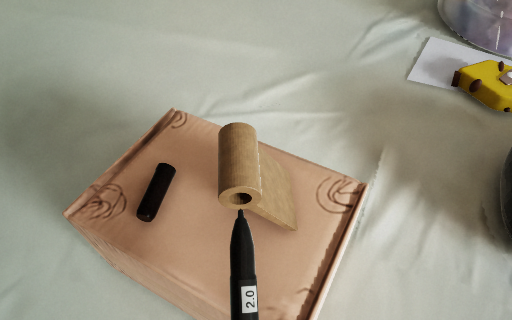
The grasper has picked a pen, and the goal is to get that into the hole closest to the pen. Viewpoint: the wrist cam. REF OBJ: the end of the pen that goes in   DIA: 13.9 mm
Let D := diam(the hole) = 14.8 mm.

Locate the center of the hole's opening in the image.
[240, 198]
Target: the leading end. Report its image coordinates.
[240, 208]
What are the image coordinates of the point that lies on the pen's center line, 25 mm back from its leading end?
[242, 252]
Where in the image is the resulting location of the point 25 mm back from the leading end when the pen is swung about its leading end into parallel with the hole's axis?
[242, 249]
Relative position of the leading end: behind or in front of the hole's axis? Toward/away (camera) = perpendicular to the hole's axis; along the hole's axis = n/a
In front
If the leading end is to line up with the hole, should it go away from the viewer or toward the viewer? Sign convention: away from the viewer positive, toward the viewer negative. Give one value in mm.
8
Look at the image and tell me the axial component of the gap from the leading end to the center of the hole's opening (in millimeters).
11 mm
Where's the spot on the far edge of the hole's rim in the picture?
[240, 204]
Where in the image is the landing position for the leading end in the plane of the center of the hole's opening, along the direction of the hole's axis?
[239, 192]
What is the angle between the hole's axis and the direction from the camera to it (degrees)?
60°
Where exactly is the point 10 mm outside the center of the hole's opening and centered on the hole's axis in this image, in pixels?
[240, 213]
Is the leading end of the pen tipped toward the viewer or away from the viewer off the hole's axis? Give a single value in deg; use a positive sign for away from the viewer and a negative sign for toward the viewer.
-17
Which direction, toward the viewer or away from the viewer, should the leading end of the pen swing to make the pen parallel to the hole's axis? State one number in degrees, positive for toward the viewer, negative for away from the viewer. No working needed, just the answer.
-17
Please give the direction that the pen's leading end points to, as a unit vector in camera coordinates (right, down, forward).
[-0.05, -0.94, 0.34]
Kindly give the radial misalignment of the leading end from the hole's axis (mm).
8 mm
